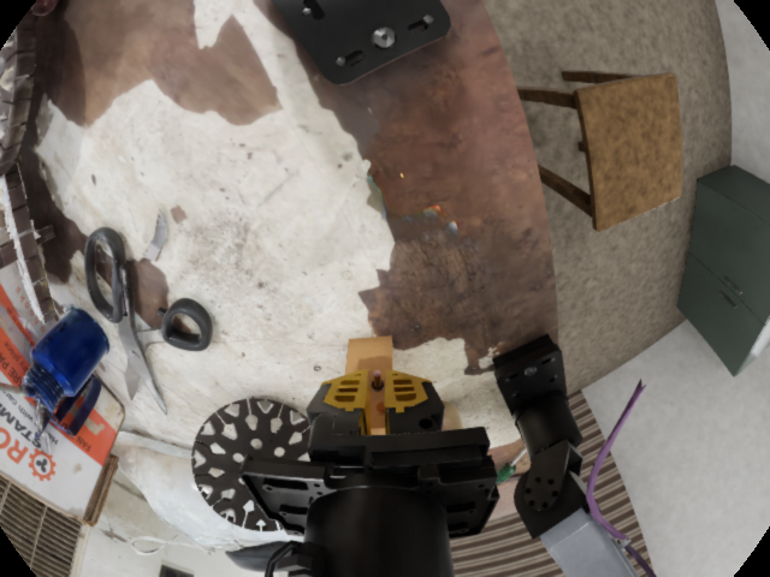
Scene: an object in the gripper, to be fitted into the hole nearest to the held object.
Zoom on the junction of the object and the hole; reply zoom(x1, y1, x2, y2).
zoom(320, 320, 450, 450)
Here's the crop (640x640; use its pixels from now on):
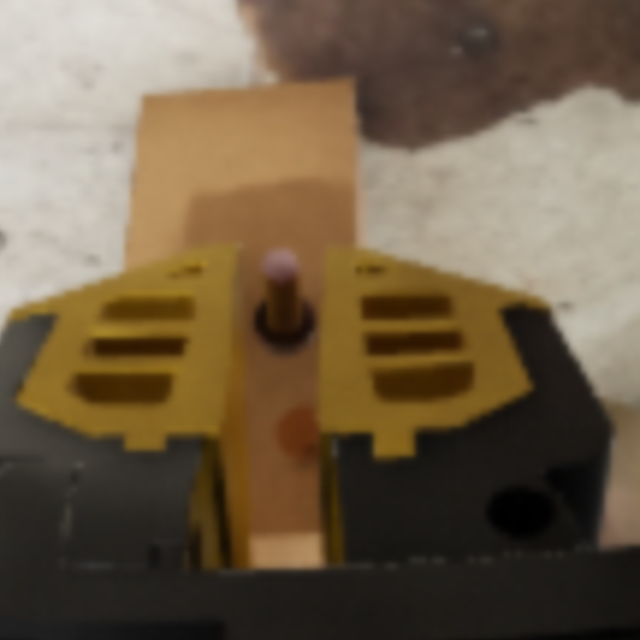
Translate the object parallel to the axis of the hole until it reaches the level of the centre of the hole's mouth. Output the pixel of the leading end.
(303,417)
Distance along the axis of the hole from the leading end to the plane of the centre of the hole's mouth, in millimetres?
22.2 mm
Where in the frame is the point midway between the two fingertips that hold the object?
(284,289)
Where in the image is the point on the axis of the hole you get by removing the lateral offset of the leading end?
(289,344)
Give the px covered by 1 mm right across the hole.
7.0
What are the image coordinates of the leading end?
(285,329)
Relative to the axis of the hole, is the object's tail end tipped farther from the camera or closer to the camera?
Closer
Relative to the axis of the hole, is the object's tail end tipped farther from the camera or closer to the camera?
Closer
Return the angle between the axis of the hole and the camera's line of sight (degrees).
32.6
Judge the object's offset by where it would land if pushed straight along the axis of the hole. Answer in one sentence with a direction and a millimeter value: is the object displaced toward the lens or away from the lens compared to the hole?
It is displaced 2.7 mm away from the lens.
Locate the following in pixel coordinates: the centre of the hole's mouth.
(307,432)
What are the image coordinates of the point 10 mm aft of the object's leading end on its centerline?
(282,295)
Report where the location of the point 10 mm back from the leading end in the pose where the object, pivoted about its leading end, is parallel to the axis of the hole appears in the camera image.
(276,284)
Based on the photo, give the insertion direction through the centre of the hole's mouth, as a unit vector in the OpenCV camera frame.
[0.10, 0.80, 0.59]
